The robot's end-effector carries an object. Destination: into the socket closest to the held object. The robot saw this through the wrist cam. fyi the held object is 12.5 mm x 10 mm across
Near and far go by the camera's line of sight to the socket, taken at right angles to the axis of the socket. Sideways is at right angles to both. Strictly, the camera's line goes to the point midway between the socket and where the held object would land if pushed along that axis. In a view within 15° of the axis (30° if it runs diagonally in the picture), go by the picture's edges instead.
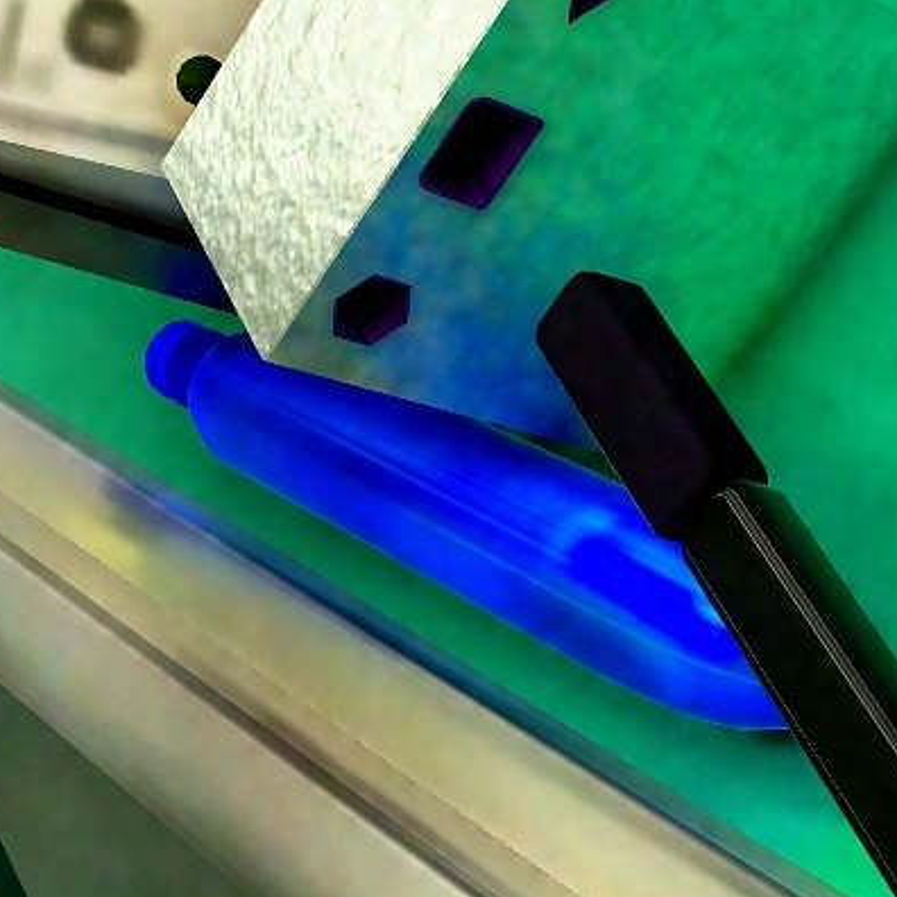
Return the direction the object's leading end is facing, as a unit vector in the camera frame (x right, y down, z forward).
[-0.44, -0.67, 0.59]
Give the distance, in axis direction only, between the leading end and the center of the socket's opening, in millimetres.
30.4 mm
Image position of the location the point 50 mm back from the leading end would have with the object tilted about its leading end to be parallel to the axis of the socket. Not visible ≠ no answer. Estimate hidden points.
(768, 578)
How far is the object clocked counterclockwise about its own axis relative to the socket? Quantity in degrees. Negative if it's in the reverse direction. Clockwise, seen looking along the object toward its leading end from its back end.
2
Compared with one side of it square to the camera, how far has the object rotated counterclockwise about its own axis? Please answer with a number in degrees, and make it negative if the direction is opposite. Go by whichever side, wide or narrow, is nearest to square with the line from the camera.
30
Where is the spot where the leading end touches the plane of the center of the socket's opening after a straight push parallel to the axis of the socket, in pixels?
(484, 165)
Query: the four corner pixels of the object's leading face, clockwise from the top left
(575, 259), (633, 276), (583, 345), (524, 330)
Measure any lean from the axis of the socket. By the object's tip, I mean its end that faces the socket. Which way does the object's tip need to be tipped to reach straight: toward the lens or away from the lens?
Away from the lens, by 2°.
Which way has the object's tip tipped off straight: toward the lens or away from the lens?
Toward the lens, by 2°.
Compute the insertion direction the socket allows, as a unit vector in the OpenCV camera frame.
[-0.45, -0.64, 0.63]
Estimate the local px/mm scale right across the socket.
7.6
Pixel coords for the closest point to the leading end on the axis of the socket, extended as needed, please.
(575, 291)
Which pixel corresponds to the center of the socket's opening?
(479, 153)
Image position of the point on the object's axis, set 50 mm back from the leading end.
(767, 591)
